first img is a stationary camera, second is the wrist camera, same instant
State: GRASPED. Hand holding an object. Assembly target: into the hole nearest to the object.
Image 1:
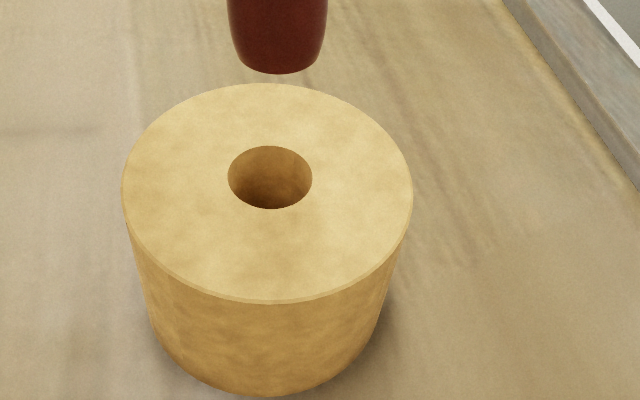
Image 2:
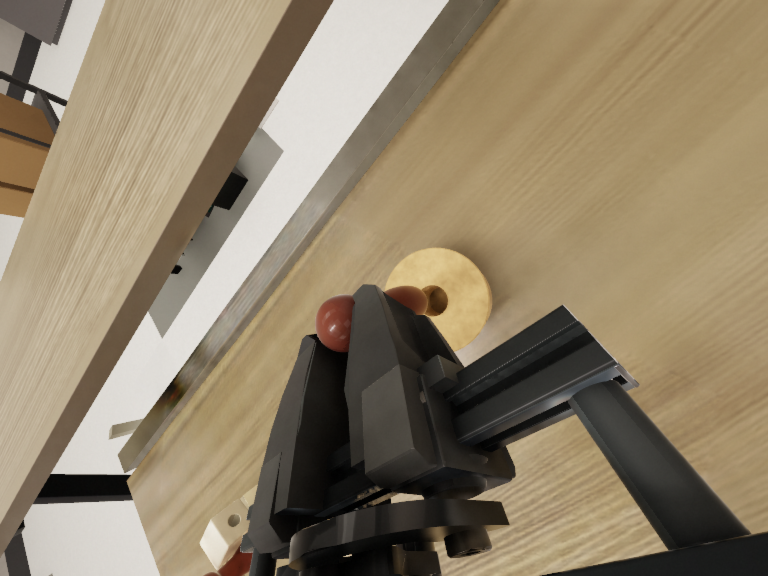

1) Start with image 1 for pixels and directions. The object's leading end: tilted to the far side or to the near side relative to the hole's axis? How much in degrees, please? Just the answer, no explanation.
near side, 5 degrees
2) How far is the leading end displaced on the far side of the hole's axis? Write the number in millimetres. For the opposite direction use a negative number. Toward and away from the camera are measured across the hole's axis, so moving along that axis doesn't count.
2
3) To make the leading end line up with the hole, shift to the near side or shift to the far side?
near side
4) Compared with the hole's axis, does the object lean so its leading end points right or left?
right
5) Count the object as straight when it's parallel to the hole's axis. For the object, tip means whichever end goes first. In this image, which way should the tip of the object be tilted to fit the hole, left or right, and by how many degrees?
Left, 3 degrees
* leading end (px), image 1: (278, 52)
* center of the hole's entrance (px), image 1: (270, 176)
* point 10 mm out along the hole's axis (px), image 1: (271, 146)
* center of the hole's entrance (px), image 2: (432, 300)
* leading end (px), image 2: (413, 302)
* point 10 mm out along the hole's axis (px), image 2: (428, 301)
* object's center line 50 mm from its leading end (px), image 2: (365, 316)
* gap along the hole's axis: 35 mm
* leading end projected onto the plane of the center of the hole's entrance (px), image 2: (429, 301)
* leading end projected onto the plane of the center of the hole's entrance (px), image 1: (272, 171)
